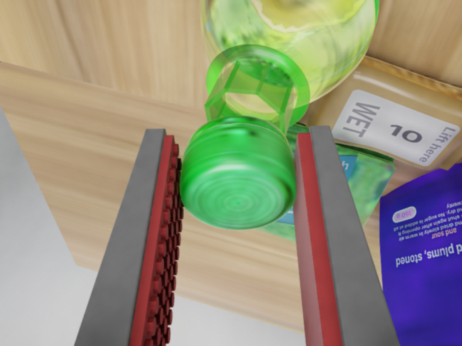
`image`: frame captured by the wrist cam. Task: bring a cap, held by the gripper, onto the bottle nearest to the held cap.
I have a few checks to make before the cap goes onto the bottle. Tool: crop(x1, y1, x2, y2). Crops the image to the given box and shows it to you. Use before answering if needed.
crop(140, 40, 320, 220)
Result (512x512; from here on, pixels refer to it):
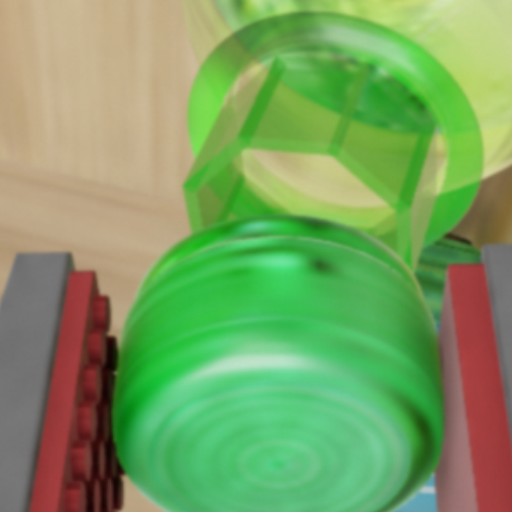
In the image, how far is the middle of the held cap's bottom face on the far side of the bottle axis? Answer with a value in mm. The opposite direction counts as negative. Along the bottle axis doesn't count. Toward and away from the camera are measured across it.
3
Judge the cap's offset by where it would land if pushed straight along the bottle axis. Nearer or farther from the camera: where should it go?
nearer
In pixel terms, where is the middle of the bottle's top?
[297, 234]
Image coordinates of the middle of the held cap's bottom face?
[278, 320]
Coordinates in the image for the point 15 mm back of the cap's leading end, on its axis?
[279, 444]
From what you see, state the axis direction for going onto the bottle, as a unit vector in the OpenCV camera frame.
[0.28, -0.73, 0.63]
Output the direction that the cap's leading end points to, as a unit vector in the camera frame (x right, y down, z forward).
[0.01, -0.76, 0.64]
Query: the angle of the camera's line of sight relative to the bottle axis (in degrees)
44 degrees
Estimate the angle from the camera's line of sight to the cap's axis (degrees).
47 degrees
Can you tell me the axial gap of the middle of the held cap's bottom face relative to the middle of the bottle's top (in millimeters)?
9 mm
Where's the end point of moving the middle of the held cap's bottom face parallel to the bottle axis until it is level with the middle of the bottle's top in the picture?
[302, 258]
